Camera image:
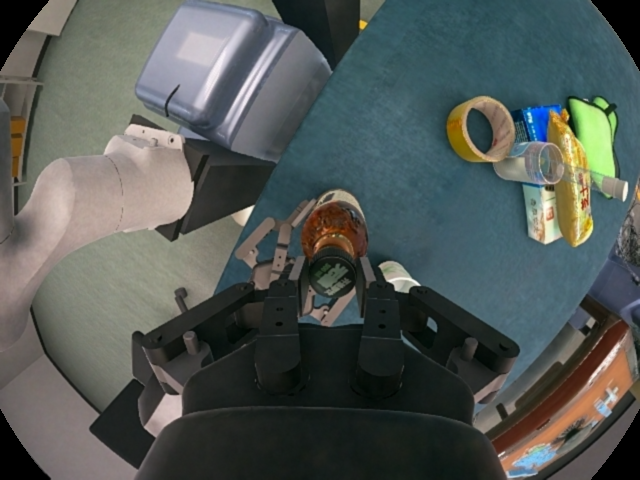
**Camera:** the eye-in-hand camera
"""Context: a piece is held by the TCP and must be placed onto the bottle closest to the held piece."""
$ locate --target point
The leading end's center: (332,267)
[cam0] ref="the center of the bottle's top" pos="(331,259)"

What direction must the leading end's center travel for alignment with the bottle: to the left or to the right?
left
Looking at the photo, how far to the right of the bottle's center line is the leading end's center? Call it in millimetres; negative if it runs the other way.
1.7
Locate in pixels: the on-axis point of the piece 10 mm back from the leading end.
(332,273)
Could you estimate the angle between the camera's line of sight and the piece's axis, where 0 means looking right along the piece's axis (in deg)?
23 degrees
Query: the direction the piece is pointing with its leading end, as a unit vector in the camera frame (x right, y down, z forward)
[0.06, -0.29, 0.95]
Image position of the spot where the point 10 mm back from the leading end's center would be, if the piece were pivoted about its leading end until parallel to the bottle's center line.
(331,273)
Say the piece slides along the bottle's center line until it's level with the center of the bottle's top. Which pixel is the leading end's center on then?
(333,260)
